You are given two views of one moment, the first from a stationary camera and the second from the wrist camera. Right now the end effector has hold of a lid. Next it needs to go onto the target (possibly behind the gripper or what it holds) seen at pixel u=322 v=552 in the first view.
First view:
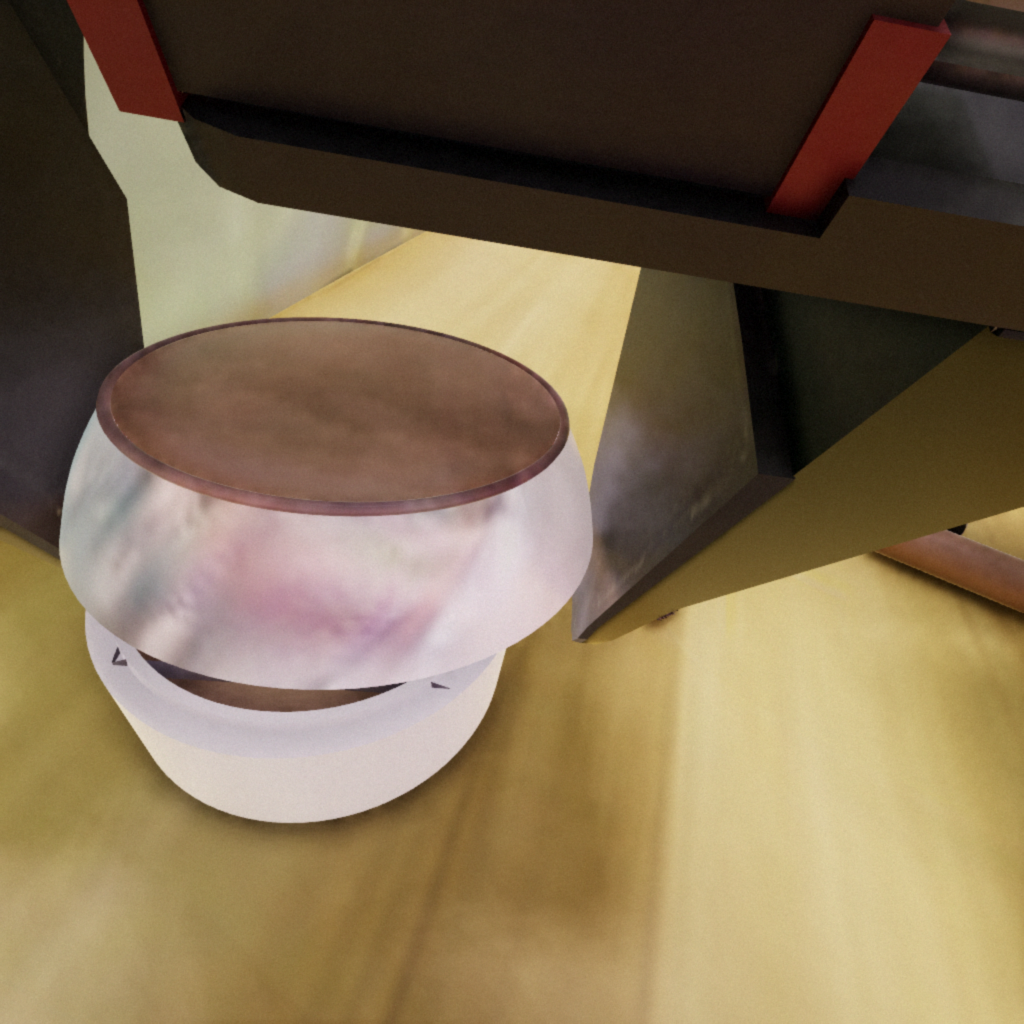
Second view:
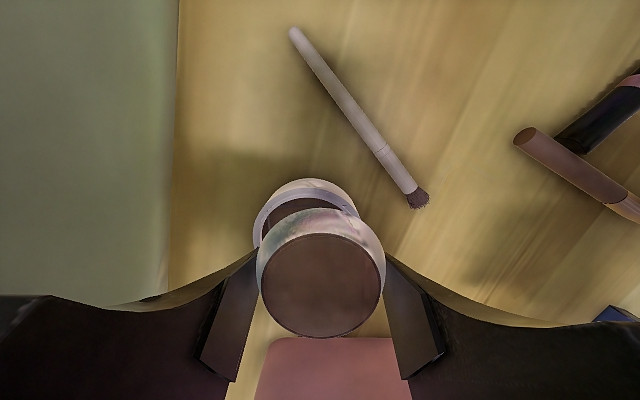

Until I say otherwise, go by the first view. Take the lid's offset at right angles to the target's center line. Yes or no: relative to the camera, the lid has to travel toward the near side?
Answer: No
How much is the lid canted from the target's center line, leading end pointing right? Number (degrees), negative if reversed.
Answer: -3
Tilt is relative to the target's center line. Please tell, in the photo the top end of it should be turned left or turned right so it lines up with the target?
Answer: left
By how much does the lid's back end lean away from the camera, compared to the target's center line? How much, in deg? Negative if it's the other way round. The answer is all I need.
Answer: 7
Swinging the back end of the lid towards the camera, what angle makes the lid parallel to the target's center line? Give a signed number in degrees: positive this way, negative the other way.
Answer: 7
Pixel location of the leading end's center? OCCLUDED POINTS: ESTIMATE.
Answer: [357, 492]
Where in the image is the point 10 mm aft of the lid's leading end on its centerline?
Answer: [357, 435]
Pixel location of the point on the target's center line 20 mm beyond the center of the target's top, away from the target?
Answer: [313, 467]
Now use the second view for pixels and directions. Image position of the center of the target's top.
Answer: [308, 243]
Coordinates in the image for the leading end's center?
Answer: [320, 270]
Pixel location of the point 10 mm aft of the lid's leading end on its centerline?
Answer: [320, 280]
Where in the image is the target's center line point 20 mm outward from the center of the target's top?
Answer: [306, 262]
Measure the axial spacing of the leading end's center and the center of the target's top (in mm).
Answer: 20.3
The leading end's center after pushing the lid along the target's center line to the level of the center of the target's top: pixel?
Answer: [321, 250]
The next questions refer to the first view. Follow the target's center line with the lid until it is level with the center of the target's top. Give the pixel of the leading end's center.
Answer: [361, 578]
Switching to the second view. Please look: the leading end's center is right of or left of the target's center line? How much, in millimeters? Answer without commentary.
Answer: 8.6 mm right
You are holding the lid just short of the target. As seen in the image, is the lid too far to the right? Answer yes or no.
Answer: Yes
